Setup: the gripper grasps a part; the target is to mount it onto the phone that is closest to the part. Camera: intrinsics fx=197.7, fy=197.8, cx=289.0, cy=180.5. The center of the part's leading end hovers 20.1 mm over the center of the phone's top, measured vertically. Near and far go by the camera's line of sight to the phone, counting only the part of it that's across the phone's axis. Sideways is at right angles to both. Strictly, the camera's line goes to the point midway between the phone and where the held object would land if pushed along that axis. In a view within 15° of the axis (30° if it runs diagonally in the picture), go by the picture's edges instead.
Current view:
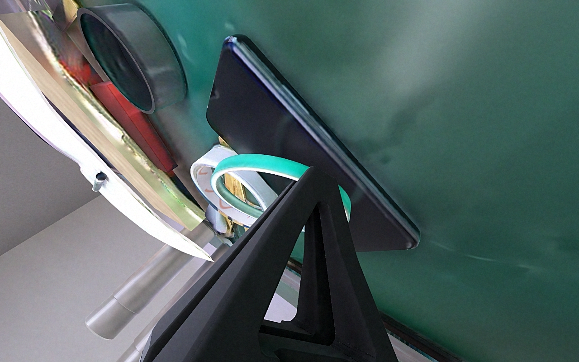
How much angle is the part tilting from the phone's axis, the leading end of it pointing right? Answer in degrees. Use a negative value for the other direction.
-21
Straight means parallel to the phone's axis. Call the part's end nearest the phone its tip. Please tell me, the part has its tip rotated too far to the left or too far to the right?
Too far to the left.
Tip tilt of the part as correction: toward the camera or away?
As correction, the tip should be tilted 5° away from the camera.
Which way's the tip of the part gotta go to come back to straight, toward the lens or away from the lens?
Away
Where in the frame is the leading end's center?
[281, 197]
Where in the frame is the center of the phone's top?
[296, 175]
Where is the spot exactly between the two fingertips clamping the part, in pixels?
[318, 175]
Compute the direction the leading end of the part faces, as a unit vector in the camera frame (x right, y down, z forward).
[0.25, -0.84, 0.48]
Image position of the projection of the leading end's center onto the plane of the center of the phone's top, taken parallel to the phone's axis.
[297, 177]
